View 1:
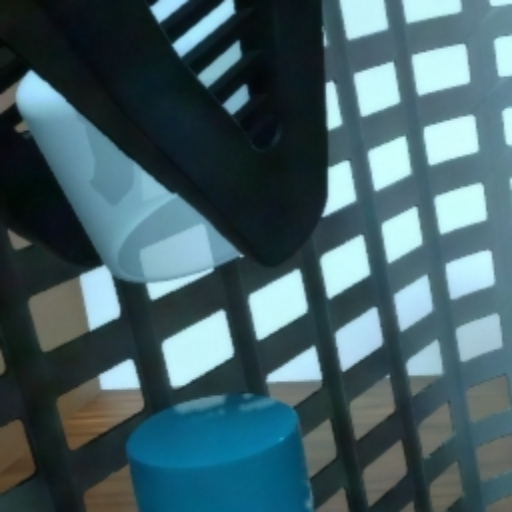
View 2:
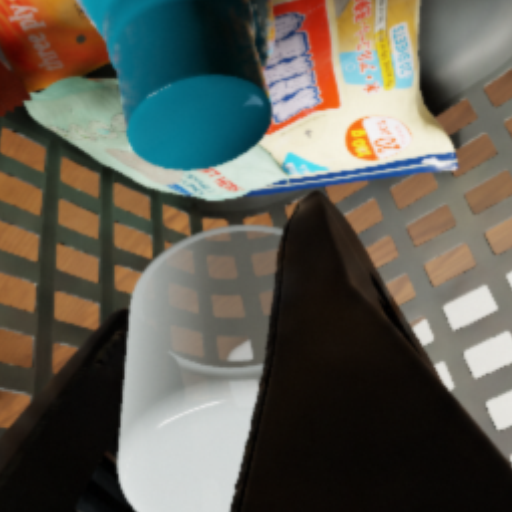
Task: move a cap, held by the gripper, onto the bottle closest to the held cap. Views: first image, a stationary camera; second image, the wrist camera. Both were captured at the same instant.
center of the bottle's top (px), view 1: (211, 423)

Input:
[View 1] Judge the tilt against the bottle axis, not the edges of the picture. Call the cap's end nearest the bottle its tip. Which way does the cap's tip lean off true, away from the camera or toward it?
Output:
Away

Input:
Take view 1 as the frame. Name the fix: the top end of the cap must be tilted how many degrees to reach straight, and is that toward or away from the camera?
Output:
10 degrees away from the camera
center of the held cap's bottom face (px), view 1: (214, 217)
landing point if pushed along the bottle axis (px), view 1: (247, 413)
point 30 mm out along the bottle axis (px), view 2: (235, 289)
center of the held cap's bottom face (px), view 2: (240, 303)
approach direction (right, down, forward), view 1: [0.13, 0.92, 0.37]

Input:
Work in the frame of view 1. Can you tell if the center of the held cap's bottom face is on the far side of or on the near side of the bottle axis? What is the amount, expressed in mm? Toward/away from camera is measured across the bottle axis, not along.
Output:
far side, 1.8 mm
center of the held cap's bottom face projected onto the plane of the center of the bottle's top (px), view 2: (206, 150)

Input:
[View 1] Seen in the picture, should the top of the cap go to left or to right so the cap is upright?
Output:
right

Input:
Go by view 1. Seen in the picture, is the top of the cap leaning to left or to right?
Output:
left
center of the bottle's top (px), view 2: (201, 130)
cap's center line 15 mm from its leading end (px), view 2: (248, 390)
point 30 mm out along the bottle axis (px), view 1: (174, 224)
